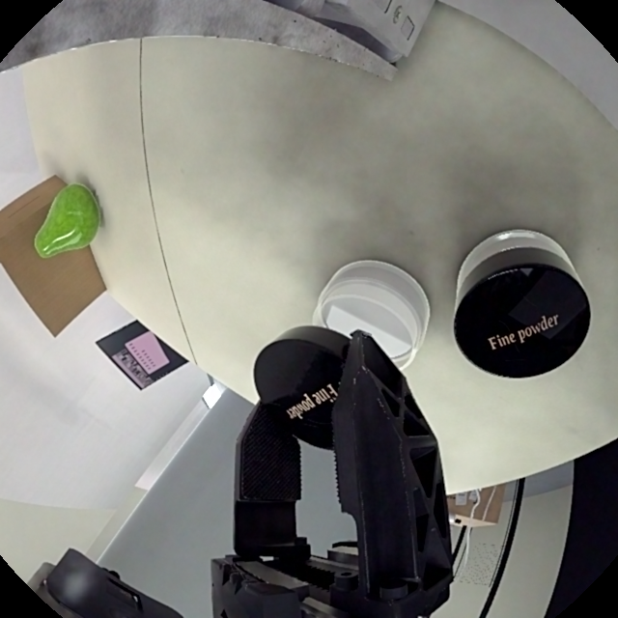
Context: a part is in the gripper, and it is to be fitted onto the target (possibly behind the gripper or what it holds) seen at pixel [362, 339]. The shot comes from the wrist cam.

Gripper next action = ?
Tilt the part's rear end 6° right and 17° away from the camera, pivoting on its leading end. Move the part 5 mm right and 4 mm toward the camera. Then slide it straight on.

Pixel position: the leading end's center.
[324, 385]

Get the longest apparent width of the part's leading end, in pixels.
133

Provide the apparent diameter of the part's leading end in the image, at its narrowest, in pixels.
93

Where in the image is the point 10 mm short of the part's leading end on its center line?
[311, 401]

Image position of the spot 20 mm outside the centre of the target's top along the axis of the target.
[344, 375]

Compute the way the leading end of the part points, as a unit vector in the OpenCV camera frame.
[0.48, -0.37, 0.79]

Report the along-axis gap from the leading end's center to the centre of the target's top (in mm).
26

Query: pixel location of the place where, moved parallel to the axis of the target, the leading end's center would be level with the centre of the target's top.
[349, 338]

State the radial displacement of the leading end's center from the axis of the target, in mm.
6
